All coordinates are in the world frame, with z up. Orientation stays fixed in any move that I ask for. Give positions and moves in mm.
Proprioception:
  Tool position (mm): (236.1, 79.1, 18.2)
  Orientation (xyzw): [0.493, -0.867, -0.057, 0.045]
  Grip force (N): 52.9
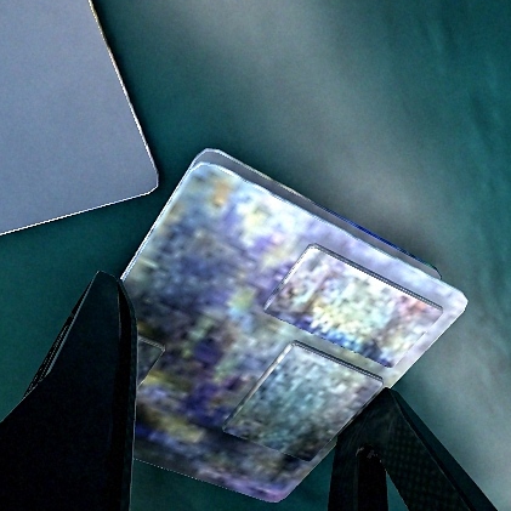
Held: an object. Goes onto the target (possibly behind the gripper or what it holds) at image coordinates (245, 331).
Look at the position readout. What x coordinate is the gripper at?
236.1 mm
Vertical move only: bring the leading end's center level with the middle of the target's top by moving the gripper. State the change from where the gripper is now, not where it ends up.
(0.0, 0.0, -13.6)
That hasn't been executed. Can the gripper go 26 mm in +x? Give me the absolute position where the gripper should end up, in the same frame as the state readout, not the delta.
(262.1, 79.1, 18.2)
